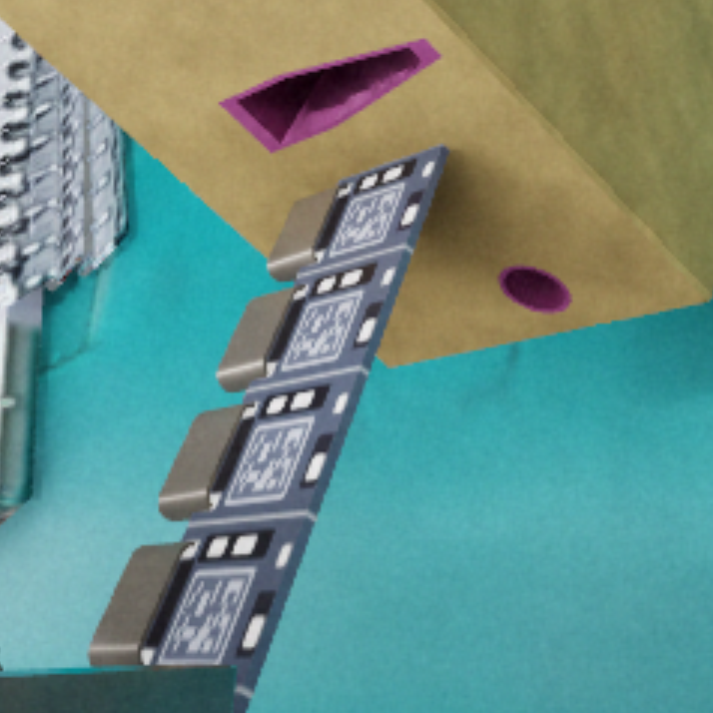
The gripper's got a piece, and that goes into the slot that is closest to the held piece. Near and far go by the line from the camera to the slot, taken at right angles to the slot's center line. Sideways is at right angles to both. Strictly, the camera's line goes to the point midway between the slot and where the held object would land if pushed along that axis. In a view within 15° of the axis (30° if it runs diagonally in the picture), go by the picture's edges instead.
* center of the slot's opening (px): (332, 90)
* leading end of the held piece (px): (377, 170)
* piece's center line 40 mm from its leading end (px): (190, 632)
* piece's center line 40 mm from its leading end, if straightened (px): (157, 612)
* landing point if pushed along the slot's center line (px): (379, 165)

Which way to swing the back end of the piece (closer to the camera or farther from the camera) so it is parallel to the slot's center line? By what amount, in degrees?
closer, 1°

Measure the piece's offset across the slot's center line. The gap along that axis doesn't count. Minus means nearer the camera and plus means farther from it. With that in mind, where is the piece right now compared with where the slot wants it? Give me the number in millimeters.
+7 mm

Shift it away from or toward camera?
Toward

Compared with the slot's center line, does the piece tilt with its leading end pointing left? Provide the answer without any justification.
yes

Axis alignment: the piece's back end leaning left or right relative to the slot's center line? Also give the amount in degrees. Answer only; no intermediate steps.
right, 4°
